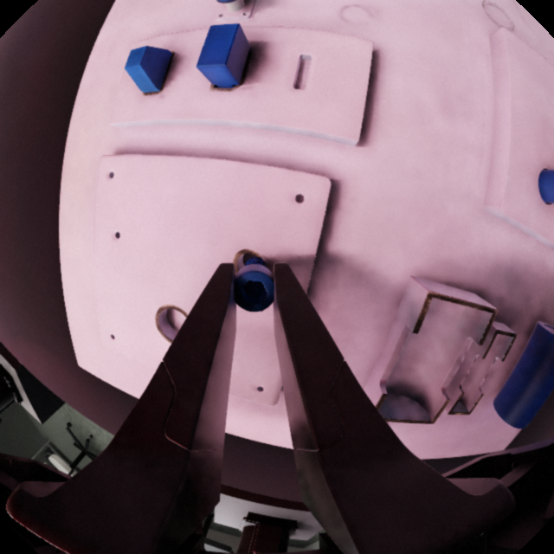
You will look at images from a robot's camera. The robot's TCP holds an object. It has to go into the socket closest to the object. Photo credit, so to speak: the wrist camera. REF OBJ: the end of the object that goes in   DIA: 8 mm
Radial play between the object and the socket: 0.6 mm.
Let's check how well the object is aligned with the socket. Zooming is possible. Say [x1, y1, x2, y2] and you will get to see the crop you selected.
[190, 230, 290, 330]
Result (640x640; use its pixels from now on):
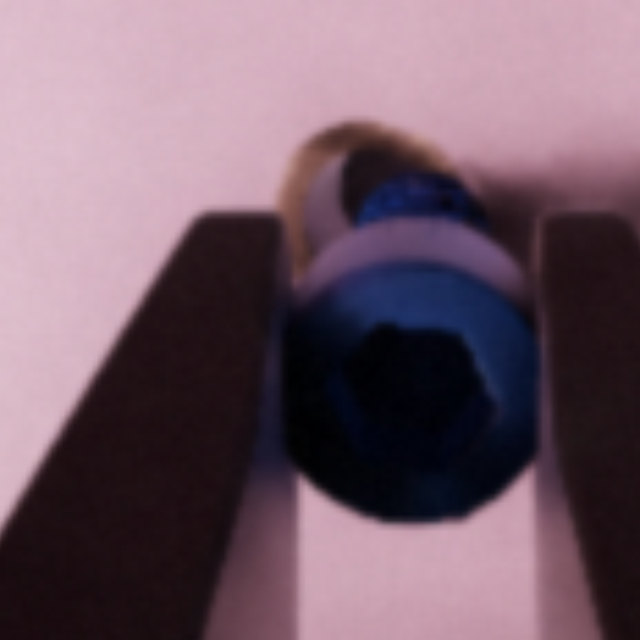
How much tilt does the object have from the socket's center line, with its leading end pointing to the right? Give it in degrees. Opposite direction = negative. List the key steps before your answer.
Leading end at [423, 233]
20 mm back along its center line: [414, 340]
If it were straight, that would be at [331, 332]
The difference has a component of 81.0 px to the right
At about 19.9 px/mm, that's 81.0 / 19.9 = 4.1 mm
Its back end leans asin(4.1 / 20) = 12° that way, so its leading end points to the left
Answer: -12
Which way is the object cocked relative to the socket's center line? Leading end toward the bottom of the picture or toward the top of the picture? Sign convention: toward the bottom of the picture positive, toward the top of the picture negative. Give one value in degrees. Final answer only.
-1
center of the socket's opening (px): [374, 223]
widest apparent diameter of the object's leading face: 134 px
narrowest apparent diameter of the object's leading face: 129 px
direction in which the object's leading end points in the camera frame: [-0.06, -0.30, 0.95]
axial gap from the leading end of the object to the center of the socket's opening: 1.4 mm
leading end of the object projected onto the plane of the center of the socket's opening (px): [428, 228]
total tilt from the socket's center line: 12 degrees
